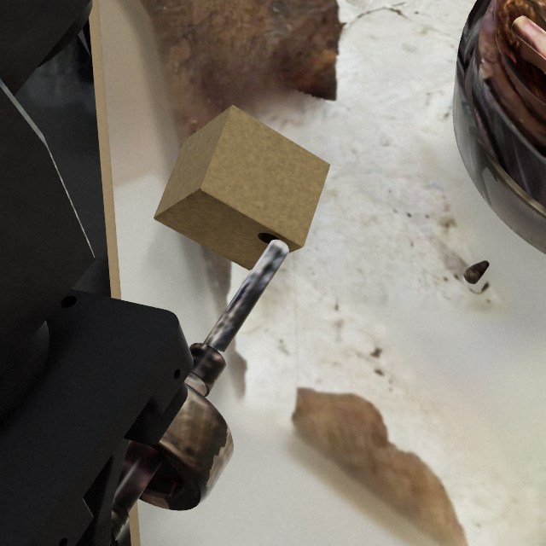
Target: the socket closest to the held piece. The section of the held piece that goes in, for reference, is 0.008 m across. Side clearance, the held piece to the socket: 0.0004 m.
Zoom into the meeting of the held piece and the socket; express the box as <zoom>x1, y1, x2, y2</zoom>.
<zoom>210, 220, 320, 330</zoom>
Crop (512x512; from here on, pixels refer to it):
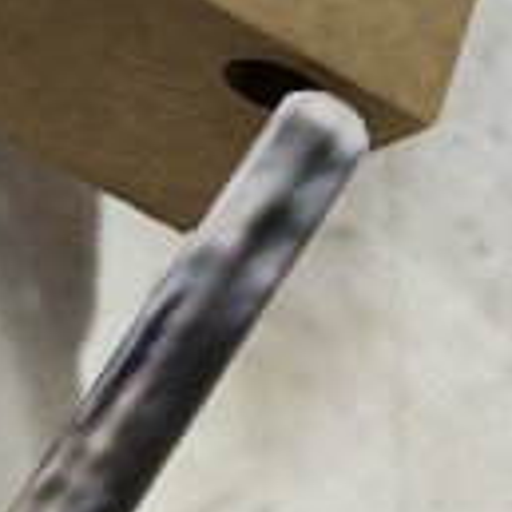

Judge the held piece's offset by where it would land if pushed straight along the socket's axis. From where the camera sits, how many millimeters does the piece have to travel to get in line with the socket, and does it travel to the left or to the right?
5 mm, to the left

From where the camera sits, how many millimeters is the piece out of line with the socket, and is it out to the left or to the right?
5 mm, to the right

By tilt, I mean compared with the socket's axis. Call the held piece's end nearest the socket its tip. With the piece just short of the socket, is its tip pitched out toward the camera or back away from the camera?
Back away from the camera

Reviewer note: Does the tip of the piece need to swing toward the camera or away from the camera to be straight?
The tip needs to swing 14.9° toward the camera.

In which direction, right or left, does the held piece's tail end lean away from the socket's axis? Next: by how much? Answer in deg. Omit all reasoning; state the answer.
11.4° left

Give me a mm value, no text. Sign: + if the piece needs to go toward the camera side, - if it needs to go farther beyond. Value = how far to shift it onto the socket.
-4

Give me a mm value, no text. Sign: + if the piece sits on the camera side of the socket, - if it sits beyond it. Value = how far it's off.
4

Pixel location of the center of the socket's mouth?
(274, 87)

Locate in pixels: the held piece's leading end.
(328, 120)

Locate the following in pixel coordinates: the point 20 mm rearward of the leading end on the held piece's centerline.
(217, 290)

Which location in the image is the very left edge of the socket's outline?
(223, 69)

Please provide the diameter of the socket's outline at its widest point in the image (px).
109

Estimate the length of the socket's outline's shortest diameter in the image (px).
46

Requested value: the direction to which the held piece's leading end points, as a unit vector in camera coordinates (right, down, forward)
[0.43, -0.67, 0.60]

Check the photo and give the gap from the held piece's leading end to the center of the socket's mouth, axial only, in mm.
3

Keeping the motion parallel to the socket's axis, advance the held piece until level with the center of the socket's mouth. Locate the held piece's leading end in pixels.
(340, 85)

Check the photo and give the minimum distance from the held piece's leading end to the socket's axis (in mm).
7
